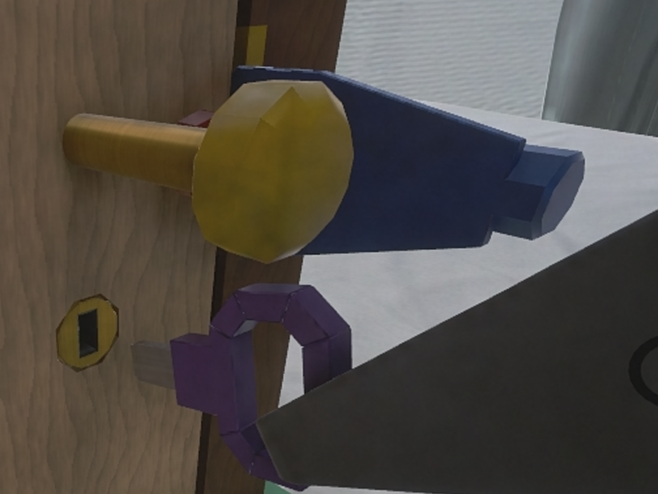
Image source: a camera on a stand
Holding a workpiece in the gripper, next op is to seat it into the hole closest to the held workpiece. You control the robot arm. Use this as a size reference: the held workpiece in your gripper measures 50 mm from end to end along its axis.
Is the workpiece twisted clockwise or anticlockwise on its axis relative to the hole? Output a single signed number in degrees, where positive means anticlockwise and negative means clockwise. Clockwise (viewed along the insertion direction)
0.0
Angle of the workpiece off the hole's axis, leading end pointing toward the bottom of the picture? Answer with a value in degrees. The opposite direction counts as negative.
12.6
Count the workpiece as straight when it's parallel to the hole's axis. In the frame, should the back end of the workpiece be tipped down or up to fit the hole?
down
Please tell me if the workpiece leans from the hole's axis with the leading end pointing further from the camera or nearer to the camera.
further
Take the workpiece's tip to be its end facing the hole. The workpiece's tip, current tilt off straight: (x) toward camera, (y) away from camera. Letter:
y
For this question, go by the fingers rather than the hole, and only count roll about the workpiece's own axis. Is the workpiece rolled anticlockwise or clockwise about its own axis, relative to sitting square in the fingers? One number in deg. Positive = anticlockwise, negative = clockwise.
0.5
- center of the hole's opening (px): (87, 333)
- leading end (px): (134, 359)
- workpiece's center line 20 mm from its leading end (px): (200, 372)
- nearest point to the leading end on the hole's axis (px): (133, 360)
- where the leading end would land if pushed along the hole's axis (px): (89, 332)
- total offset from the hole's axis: 0.4 mm
